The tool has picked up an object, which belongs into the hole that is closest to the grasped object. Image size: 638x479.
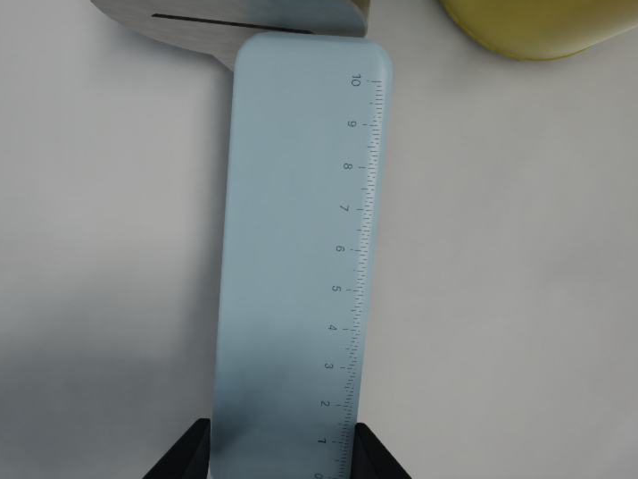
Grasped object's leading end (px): (315, 34)
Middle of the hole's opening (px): (234, 24)
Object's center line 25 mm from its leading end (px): (306, 141)
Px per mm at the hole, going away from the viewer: 1.5
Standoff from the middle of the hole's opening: 1.2 mm
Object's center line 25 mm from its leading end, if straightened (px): (307, 141)
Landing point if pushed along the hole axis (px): (315, 28)
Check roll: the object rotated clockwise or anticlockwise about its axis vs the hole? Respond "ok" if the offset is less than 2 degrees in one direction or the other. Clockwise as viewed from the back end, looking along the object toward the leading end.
Anticlockwise
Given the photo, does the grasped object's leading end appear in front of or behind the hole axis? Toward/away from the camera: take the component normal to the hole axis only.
In front
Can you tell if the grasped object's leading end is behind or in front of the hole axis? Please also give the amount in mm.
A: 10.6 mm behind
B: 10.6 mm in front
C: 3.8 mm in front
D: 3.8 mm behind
C
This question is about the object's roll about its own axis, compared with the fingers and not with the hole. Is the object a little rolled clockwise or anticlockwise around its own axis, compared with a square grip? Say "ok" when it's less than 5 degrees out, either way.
Anticlockwise
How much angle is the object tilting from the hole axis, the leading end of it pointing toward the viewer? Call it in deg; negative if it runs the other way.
+1.0
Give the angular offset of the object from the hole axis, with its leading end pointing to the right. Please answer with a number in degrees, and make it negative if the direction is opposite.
+0.6
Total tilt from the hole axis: 1.1 degrees
